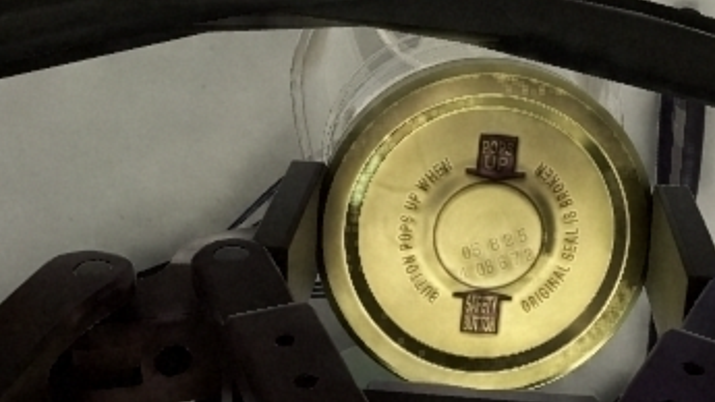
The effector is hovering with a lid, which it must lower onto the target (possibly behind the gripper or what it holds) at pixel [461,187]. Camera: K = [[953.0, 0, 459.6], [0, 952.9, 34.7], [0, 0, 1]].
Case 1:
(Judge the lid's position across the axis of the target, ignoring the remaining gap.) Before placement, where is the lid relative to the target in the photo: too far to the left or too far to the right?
It's too far to the right.
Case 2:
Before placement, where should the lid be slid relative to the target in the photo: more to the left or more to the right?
It should be slid more to the left.
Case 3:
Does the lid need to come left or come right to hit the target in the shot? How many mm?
Left, 3.9 mm
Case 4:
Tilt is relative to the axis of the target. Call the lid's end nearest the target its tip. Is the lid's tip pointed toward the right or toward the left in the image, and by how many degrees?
Toward the left, 5°
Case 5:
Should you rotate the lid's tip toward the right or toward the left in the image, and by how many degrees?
Toward the right, 5°
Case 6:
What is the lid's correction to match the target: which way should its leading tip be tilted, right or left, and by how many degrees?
Right, 5 degrees
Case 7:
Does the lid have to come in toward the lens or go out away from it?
in
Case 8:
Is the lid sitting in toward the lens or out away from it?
out
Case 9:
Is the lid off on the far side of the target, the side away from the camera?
Yes
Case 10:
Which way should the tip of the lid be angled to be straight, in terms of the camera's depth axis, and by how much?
Toward the camera, 11°
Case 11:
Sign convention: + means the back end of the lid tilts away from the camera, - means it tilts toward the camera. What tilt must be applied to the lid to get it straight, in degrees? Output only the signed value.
+11
